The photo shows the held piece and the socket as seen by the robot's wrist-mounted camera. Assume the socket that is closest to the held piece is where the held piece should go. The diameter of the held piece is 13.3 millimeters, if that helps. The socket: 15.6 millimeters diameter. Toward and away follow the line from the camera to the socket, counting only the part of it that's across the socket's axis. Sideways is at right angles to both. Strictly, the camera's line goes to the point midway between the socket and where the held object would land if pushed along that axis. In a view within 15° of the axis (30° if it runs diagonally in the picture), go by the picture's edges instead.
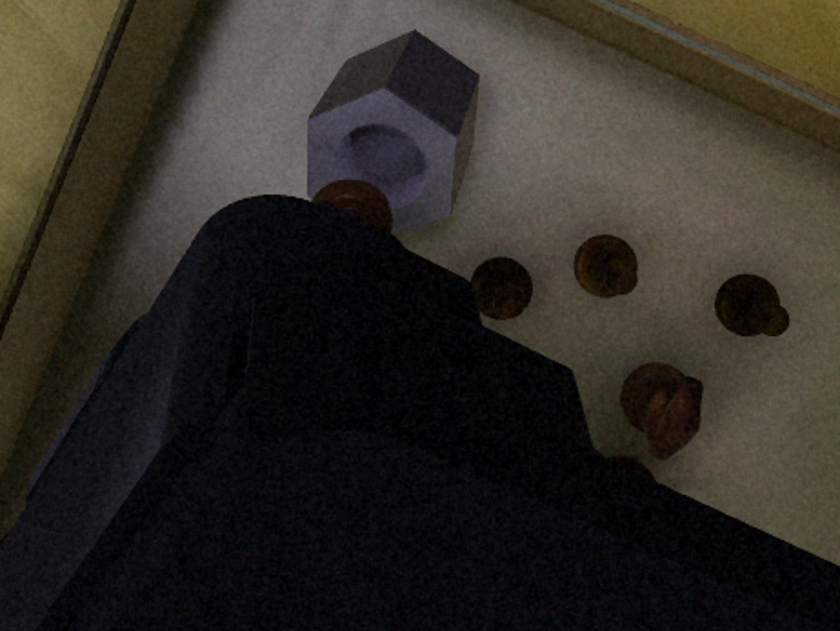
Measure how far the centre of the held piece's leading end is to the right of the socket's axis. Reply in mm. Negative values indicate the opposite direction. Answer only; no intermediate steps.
-1.2
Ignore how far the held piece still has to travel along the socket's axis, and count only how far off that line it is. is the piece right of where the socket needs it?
no
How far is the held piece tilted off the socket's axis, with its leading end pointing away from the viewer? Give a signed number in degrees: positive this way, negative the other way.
0
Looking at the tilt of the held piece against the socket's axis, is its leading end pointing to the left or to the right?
left
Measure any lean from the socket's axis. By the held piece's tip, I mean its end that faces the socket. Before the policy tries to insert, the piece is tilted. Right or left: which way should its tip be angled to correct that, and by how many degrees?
Right, 15 degrees
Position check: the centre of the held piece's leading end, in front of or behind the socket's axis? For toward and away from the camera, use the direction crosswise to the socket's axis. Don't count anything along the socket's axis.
behind
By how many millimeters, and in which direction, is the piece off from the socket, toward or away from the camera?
3.5 mm away from the camera
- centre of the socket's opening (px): (379, 168)
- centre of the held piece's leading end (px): (349, 213)
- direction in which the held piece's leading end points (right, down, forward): [-0.05, -0.58, 0.81]
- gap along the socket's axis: 11.6 mm
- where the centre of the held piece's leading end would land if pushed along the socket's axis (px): (365, 181)
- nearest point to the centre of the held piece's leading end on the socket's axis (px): (365, 199)
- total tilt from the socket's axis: 15°
